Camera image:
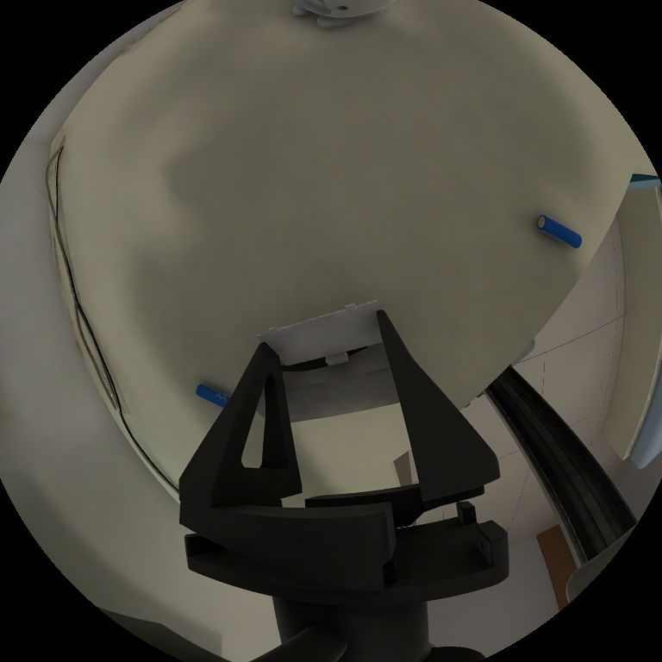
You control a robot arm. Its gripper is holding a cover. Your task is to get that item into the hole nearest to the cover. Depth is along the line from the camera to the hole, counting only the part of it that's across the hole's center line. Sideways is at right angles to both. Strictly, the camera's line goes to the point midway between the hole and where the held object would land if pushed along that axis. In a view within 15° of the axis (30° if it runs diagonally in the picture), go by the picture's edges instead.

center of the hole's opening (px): (315, 362)
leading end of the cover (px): (338, 359)
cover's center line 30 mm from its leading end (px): (317, 328)
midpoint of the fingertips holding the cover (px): (322, 332)
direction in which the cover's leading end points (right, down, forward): [0.34, 0.55, 0.76]
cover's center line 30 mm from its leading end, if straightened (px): (317, 319)
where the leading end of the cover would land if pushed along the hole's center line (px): (341, 364)
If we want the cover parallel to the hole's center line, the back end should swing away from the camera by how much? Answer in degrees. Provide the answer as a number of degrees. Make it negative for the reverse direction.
10.4
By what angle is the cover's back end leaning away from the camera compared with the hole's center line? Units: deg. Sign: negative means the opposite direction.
-10.4
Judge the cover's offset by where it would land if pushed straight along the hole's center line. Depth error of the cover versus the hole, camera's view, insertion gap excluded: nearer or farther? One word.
nearer
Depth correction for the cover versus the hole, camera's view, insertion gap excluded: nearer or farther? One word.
farther
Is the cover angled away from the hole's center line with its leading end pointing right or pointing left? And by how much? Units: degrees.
right, 4.6°
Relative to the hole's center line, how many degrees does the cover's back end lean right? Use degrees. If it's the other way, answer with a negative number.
-4.6
